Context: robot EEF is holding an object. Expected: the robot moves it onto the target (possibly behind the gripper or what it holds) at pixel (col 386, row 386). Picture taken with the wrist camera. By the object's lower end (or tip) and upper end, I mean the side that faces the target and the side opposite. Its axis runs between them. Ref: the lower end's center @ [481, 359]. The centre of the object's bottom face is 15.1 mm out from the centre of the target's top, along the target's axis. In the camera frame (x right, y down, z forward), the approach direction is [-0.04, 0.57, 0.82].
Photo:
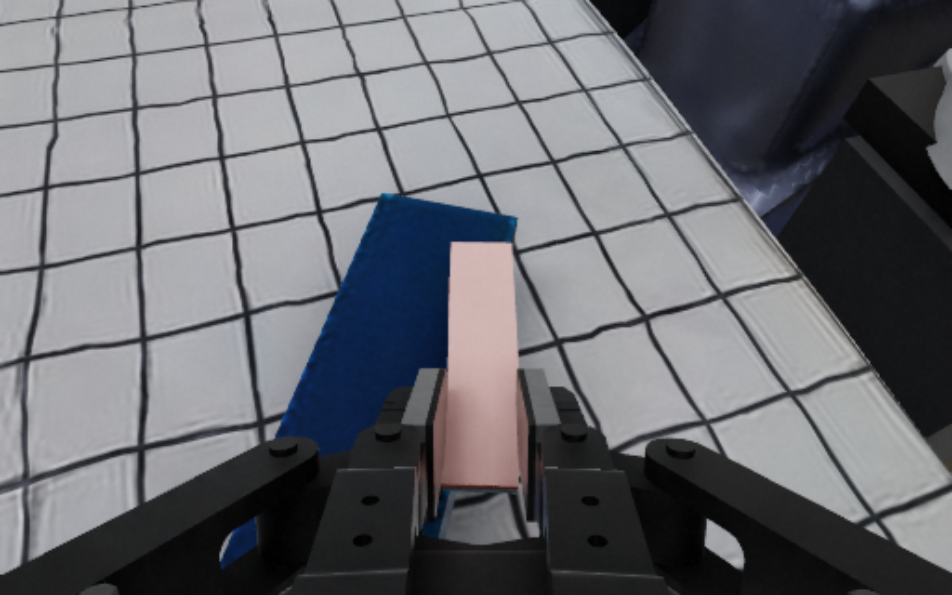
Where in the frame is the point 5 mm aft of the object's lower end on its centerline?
[481, 353]
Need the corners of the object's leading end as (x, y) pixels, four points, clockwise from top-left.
[451, 249], [513, 249], [517, 493], [442, 492]
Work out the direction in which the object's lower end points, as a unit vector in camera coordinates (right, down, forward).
[0.02, 0.45, 0.89]
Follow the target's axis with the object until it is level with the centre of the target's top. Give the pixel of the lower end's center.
[479, 383]
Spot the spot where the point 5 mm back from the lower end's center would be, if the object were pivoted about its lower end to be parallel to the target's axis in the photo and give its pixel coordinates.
[482, 351]
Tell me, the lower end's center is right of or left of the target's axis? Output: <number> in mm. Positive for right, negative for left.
28.6
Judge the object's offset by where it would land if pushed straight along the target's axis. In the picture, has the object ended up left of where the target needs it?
No
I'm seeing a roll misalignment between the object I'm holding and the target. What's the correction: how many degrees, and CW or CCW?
12° CW
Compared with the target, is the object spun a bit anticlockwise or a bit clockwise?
anticlockwise
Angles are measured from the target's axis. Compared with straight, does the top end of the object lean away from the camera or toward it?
toward
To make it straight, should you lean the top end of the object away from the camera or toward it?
away
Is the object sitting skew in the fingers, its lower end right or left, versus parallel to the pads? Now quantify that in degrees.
Right, 1°
